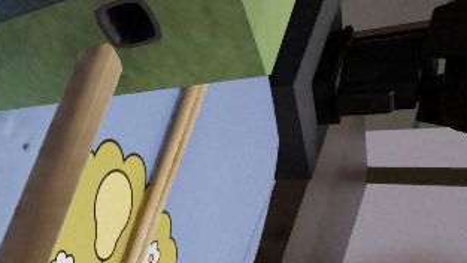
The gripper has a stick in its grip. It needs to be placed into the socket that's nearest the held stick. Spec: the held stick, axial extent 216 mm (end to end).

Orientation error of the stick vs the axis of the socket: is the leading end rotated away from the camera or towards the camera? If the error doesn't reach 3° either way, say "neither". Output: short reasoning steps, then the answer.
Leading end at (102, 56)
30 mm back along its center line: (42, 209)
If it were straight, that would be at (38, 215)
The difference has a component of 5.9 px towards the camera
At about 1.9 px/mm, that's 5.9 / 1.9 = 3.1 mm
Its tail end leans asin(3.1 / 30) = 6° that way, so its leading end points away from the camera
Final answer: Away
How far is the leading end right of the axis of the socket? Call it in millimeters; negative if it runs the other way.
-2.0
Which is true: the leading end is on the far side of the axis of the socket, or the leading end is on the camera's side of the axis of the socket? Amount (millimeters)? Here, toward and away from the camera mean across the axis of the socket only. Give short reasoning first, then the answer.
Leading end at (102, 56), socket at (127, 24)
Gap along the axis ≈ 9.9 mm
Pushed straight in, it lands at (122, 8)
Its miss has a component of 13.8 px towards the camera
Scale that way ≈ 4.36 px/mm
Offset = 13.8 / 4.36 = 3.2 mm
Final answer: Camera's side, 3.2 mm
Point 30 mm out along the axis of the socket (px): (68, 172)
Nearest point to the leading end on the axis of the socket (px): (108, 71)
